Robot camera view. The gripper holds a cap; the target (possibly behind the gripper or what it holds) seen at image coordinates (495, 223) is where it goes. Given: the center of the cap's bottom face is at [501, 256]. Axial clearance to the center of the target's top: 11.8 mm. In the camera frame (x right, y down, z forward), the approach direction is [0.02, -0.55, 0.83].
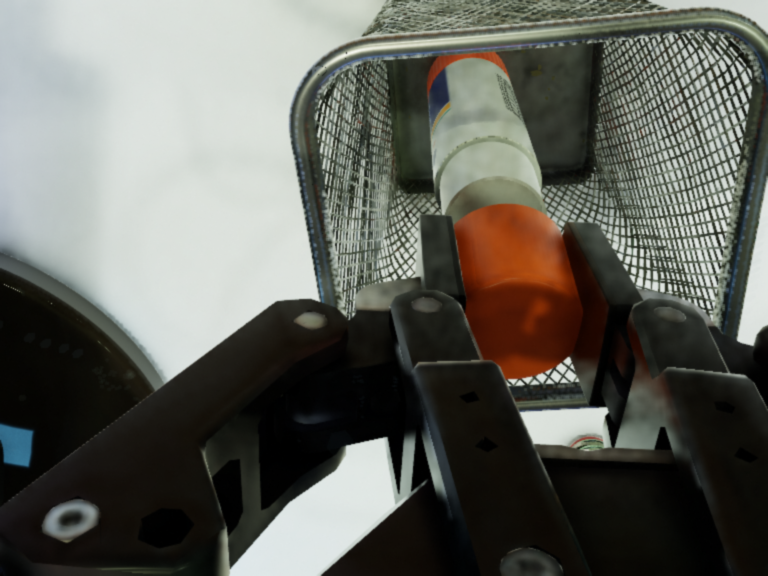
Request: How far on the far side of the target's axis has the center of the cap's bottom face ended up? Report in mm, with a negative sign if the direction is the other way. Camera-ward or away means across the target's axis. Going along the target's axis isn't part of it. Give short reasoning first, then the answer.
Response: Leading end at [501, 256], target at [495, 223]
Gap along the axis ≈ 11.8 mm
Pushed straight on, it lands at [496, 229]
Its miss has a component of 6.4 px away from the camera
Scale that way ≈ 3.76 px/mm
Offset = 6.4 / 3.76 = 1.7 mm
Answer: 1.7
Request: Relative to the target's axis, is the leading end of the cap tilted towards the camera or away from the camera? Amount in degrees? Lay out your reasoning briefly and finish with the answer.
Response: Leading end at [501, 256]
20 mm back along its center line: [511, 315]
If it were straight, that would be at [511, 308]
The difference has a component of 7.0 px away from the camera
At about 4.08 px/mm, that's 7.0 / 4.08 = 1.7 mm
Its rear end leans asin(1.7 / 20) = 5° that way, so its leading end points towards the camera
Answer: Towards, 5°
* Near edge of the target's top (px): [486, 177]
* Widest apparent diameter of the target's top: 105 px
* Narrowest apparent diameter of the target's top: 89 px
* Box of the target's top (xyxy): [443, 176, 546, 267]
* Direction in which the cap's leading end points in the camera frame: [0.01, -0.62, 0.78]
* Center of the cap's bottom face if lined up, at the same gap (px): [500, 249]
